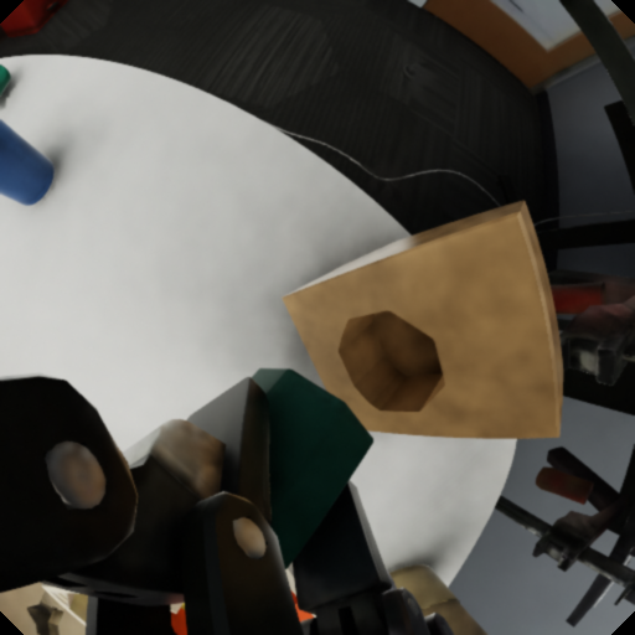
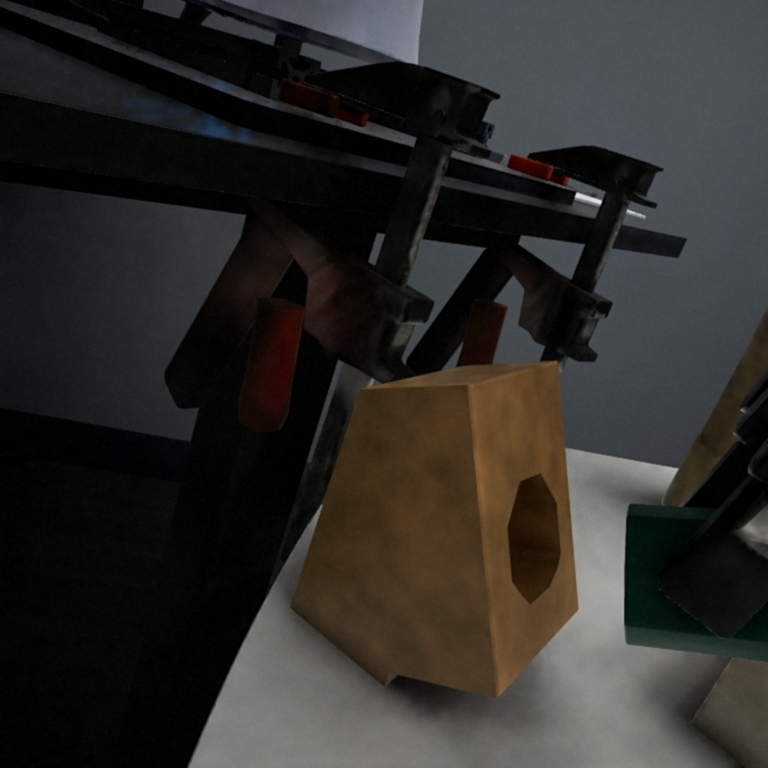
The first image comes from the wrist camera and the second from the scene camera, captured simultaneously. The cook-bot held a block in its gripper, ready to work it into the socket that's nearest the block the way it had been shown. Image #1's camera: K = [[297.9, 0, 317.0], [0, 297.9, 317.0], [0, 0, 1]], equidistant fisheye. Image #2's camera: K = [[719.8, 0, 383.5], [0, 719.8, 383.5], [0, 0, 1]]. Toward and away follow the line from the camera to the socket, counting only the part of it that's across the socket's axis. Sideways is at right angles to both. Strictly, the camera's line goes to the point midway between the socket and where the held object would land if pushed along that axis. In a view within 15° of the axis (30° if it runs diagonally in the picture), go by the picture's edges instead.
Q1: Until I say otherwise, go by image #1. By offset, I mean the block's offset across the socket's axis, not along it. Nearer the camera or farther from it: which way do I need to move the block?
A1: Nearer the camera.

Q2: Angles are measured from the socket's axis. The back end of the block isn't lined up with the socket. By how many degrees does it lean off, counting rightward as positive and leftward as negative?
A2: +10°

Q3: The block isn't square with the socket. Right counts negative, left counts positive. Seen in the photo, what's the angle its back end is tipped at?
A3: -10°

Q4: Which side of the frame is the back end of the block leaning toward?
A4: Right

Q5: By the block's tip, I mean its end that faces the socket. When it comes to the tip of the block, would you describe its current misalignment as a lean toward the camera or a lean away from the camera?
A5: Toward

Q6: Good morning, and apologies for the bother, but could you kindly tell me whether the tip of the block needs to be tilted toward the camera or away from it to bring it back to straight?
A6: Away

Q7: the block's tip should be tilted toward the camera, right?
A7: no

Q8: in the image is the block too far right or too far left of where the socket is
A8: too far left

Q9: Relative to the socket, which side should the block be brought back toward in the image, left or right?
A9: Right

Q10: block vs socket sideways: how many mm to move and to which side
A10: 6 mm, right
